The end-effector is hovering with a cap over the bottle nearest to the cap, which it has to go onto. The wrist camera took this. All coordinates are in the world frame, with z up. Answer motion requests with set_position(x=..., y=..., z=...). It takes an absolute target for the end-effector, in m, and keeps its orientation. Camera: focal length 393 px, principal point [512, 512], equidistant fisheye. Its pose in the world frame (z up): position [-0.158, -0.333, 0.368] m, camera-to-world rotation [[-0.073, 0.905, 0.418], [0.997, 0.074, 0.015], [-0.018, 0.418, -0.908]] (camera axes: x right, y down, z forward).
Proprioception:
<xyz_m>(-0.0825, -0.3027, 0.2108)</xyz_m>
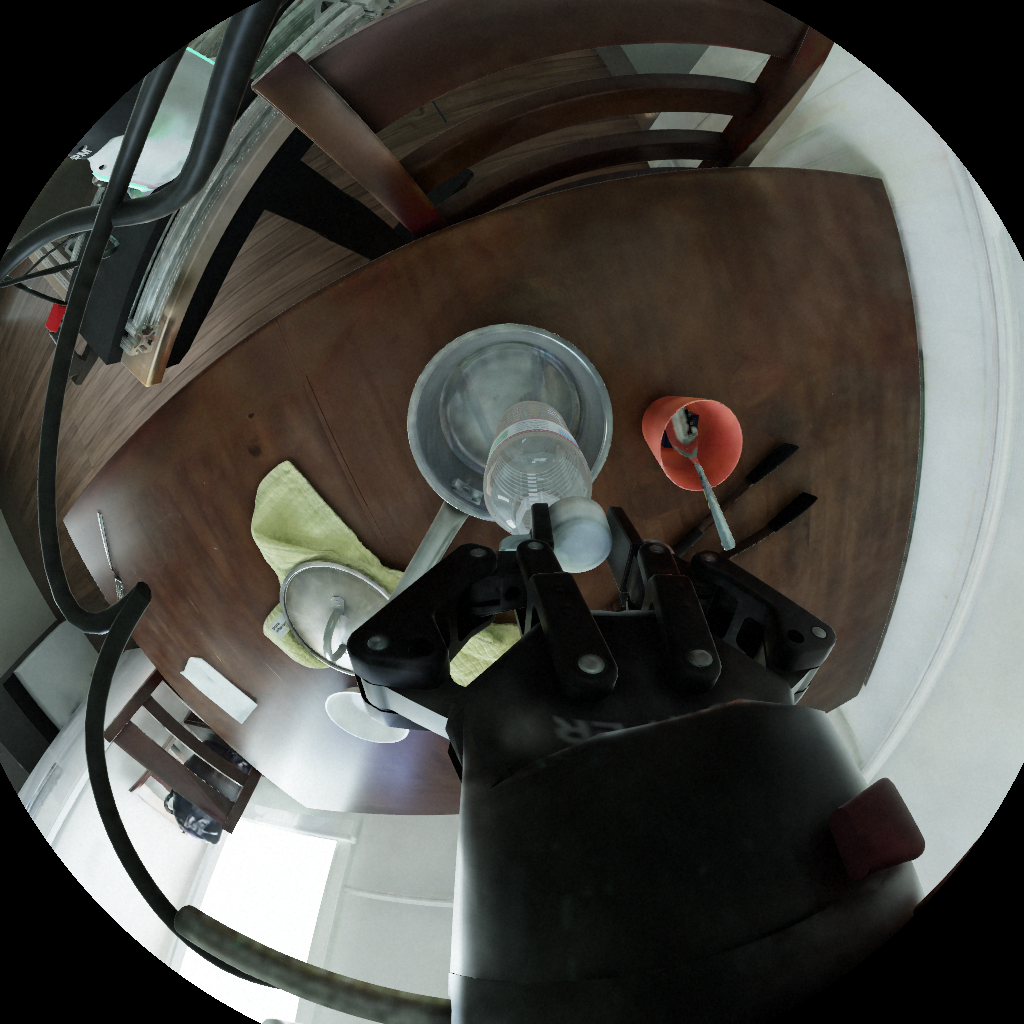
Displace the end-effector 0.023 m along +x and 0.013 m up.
set_position(x=-0.0595, y=-0.3027, z=0.2238)
